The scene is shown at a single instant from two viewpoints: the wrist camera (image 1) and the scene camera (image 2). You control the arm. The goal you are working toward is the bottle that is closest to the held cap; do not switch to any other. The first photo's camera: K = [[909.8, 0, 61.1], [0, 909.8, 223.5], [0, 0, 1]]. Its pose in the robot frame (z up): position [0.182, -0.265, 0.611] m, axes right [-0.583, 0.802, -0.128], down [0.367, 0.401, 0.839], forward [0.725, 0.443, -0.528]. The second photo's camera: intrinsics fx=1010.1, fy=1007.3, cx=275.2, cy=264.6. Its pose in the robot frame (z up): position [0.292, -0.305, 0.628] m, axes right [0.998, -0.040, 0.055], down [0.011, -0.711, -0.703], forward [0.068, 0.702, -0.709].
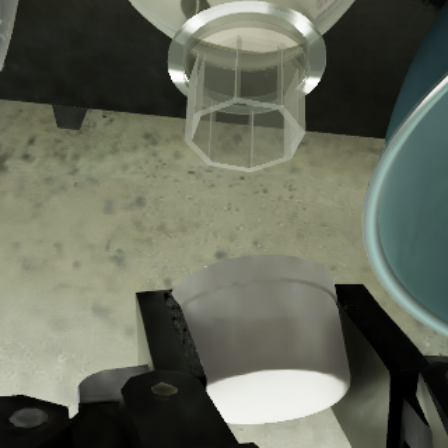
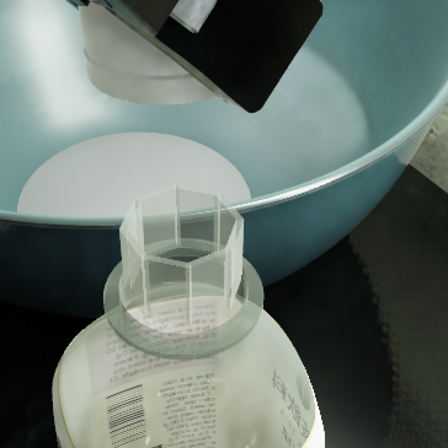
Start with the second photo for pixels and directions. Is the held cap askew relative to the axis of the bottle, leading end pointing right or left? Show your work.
Leading end at [173, 63]
10 mm back along its center line: [168, 8]
If it were straight, that would be at [172, 12]
The difference has a component of 4.6 px left
At about 6.18 px/mm, that's 4.6 / 6.18 = 0.7 mm
Its tail end leans asin(0.7 / 10) = 4° that way, so its leading end points right
Final answer: Right
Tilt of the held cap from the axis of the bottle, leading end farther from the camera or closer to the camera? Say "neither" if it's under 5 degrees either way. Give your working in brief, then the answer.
Leading end at [173, 63]
10 mm back along its center line: [168, 8]
If it were straight, that would be at [172, 12]
The difference has a component of 4.4 px farther from the camera
At about 3.27 px/mm, that's 4.4 / 3.27 = 1.3 mm
Its tail end leans asin(1.3 / 10) = 7° that way, so its leading end points closer to the camera
Final answer: Closer
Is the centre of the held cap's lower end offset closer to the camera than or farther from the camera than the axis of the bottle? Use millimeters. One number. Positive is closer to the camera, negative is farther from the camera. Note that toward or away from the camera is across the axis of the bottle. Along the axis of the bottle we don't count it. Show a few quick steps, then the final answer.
The second photo: leading end at [173, 63], bottle at [182, 224]
The first photo: leading end at [250, 293], bottle at [243, 136]
Let g be the gap along the axis, d the offset away from the second photo's camera, and s the offset to the right in the second photo
s ≈ -1.0 mm
In the second photo it looks 27.1 mm out along the axis: 0.73 g + 0.68 d = 27.1
In the first photo it looks 2.0 mm across the axis (right is positive): 0.74 d - 0.67 s = 2.0
Solving: g = 35.4 mm, d = 1.8 mm
Final answer: -1.8
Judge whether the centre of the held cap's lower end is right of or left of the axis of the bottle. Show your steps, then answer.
Leading end at [173, 63], bottle at [182, 224]
Gap along the axis ≈ 35.4 mm
Pushed straight on, it lands at [176, 217]
Its miss has a component of 5.3 px left
Scale that way ≈ 5.19 px/mm
Offset = 5.3 / 5.19 = 1.0 mm
Final answer: Left
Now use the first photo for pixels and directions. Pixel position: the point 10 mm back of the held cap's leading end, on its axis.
[258, 344]
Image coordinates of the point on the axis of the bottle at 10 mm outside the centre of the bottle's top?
[242, 177]
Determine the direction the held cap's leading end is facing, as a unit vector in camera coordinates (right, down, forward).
[-0.03, -0.85, 0.52]
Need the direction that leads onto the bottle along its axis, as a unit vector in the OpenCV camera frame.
[0.13, -0.84, 0.53]
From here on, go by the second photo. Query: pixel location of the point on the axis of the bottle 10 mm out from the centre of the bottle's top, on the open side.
[181, 184]
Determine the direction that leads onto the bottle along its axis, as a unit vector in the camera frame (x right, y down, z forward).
[-0.06, 0.70, 0.71]
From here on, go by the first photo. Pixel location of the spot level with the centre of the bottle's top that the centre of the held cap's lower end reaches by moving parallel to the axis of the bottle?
[253, 138]
